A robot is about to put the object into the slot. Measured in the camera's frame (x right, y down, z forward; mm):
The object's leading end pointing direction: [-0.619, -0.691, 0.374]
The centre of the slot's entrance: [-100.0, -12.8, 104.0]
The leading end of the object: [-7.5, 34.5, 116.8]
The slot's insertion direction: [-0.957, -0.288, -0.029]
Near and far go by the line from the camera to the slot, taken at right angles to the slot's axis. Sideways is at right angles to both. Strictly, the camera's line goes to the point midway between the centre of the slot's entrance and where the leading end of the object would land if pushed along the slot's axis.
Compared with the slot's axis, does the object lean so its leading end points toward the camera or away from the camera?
Away
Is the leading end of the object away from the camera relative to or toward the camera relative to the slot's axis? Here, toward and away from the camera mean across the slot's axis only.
Away
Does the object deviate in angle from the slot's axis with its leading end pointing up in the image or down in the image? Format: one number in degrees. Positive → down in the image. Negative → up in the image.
-34.1
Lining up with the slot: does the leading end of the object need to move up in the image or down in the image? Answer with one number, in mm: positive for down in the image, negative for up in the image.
-16.0
